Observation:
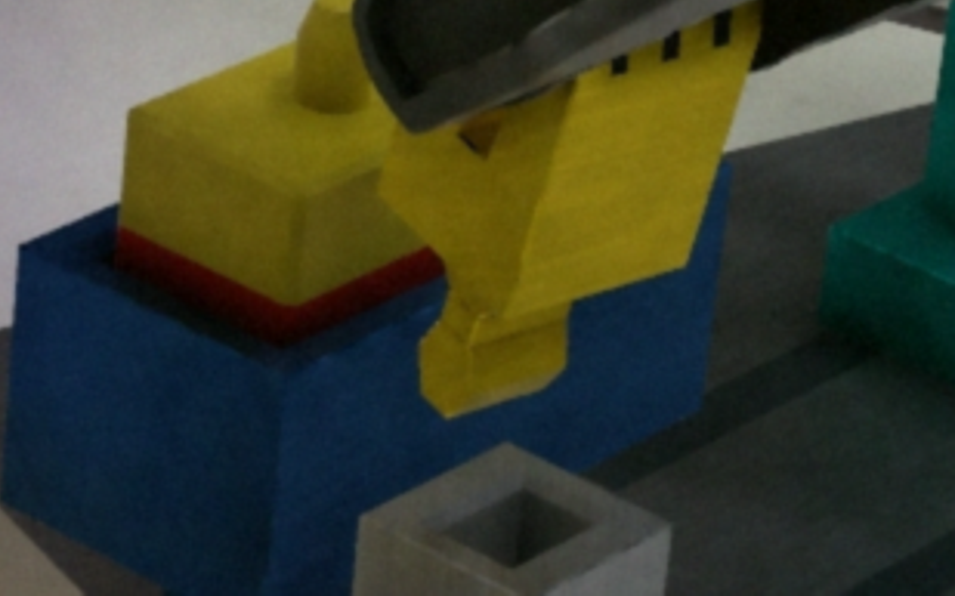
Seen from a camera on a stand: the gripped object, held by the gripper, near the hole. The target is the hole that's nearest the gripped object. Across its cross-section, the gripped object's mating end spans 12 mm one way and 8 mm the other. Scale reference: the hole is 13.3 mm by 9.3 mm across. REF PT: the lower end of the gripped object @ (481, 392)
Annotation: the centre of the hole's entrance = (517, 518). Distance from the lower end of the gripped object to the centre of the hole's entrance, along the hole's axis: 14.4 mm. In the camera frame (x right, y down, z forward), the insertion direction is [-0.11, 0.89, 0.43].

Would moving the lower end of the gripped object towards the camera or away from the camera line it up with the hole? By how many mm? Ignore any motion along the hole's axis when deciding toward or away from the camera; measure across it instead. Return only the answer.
Away, 2.2 mm
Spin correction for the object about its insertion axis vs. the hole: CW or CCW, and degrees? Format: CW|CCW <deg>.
CCW 10.6
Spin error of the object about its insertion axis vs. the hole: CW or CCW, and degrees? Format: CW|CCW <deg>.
CW 10.6
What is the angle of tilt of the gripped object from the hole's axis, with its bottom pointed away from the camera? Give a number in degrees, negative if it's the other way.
9.2
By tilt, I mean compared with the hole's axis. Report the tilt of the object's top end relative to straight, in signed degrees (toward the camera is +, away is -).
+9.2°
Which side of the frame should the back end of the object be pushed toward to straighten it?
Left
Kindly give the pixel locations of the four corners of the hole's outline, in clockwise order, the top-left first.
(425, 522), (523, 472), (607, 514), (510, 565)
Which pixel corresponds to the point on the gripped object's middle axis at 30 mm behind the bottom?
(557, 140)
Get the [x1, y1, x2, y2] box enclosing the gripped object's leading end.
[414, 359, 547, 425]
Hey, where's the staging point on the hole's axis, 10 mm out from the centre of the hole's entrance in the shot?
(527, 426)
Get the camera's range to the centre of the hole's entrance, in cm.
59.3 cm
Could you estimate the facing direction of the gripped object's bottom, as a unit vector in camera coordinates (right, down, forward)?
[-0.25, 0.79, 0.56]
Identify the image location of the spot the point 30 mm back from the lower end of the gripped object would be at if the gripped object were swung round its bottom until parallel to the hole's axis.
(513, 105)
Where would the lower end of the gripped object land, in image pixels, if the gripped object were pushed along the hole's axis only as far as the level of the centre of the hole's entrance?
(466, 524)
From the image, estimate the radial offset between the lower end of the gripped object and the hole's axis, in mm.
5.2 mm
